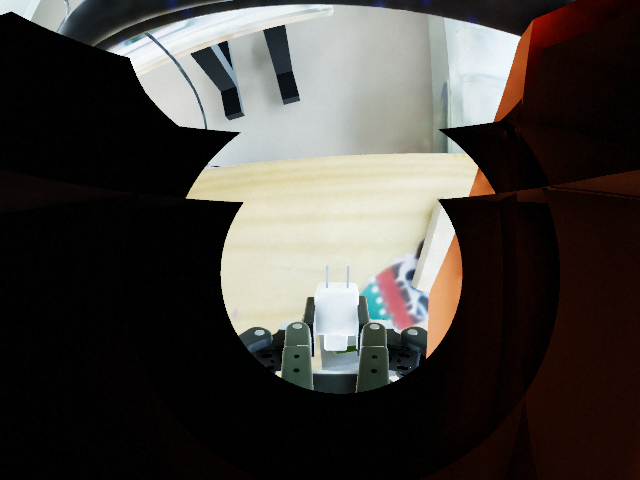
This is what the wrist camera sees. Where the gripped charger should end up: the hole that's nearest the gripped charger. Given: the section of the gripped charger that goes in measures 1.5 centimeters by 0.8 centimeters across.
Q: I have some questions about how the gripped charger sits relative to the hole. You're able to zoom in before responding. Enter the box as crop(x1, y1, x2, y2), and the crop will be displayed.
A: crop(290, 260, 400, 370)
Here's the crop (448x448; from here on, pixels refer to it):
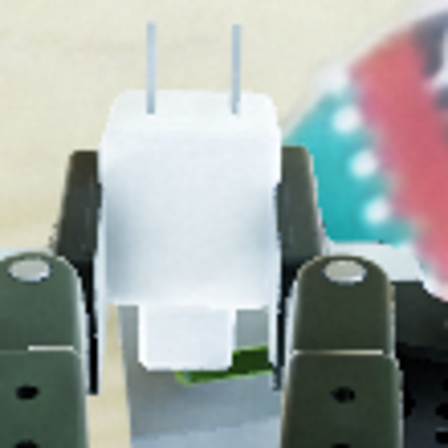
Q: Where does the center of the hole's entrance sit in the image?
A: (228,364)
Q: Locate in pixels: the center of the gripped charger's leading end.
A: (185,361)
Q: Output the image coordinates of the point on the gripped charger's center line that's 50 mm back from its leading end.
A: (193,64)
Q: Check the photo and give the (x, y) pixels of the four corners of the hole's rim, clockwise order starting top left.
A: (179,359), (271,345), (280,369), (184,383)
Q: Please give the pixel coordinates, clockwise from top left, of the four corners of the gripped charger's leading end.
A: (140,348), (231,351), (231,373), (137,370)
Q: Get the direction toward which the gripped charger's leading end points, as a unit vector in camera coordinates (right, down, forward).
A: [-0.01, 0.99, 0.12]
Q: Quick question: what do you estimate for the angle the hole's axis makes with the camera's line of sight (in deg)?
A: 62 degrees
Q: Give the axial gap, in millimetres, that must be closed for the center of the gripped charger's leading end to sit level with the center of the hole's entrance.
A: 4.7 mm
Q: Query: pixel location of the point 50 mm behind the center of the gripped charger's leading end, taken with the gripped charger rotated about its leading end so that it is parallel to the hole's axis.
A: (148,66)
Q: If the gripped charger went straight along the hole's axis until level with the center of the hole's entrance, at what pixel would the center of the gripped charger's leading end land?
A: (188,386)
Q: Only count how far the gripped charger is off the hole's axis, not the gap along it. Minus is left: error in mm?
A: -7.1 mm
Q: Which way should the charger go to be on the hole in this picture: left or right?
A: right
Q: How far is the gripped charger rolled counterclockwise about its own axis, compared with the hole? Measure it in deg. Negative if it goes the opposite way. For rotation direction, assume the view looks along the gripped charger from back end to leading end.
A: -7
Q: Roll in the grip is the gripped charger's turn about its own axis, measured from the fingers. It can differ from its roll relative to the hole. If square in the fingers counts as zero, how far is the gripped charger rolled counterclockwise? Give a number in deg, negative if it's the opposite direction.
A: -1
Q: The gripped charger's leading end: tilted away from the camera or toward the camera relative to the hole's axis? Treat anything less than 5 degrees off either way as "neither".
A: neither
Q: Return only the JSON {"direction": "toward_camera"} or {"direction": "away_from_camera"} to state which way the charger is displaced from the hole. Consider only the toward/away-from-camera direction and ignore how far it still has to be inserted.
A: {"direction": "toward_camera"}
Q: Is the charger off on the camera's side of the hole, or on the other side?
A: the camera's side
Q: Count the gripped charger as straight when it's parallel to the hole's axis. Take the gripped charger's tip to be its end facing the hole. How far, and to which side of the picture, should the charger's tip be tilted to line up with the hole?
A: 8° to the right
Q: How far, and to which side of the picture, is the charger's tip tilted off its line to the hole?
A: 8° to the left
